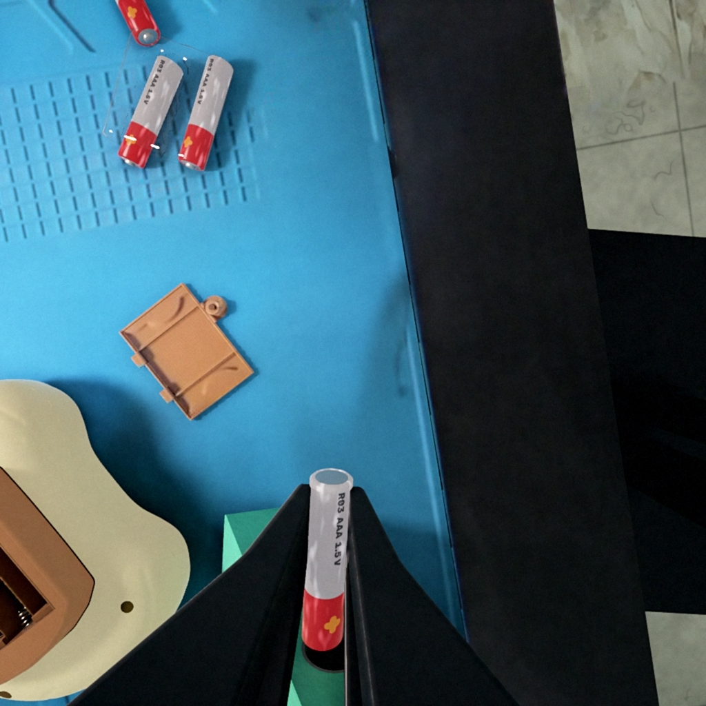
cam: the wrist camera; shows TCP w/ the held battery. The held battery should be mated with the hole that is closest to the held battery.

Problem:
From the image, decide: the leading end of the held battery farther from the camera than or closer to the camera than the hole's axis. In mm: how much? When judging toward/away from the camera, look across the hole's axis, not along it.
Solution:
closer, 0.1 mm
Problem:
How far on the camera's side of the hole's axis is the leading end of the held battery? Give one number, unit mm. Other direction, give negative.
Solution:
0.1
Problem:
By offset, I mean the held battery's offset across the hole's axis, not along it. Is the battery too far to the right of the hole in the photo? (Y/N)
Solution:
N
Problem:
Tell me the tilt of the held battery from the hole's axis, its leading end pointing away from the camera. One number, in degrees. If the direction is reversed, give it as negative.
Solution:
5
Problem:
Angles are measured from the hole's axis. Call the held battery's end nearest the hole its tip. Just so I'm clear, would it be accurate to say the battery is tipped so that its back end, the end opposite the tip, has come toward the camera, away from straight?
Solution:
Yes
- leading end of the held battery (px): (321, 639)
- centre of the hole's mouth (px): (333, 647)
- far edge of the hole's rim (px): (334, 626)
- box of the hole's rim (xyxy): [304, 626, 362, 670]
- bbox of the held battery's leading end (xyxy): [301, 623, 341, 656]
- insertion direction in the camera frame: [-0.07, 1.00, 0.06]
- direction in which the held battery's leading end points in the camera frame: [-0.06, 0.99, 0.15]
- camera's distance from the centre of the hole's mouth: 13.3 cm
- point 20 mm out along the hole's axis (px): (338, 571)
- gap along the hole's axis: 2.1 mm
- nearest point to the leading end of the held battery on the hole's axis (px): (334, 639)
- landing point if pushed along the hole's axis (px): (321, 646)
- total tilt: 5 deg
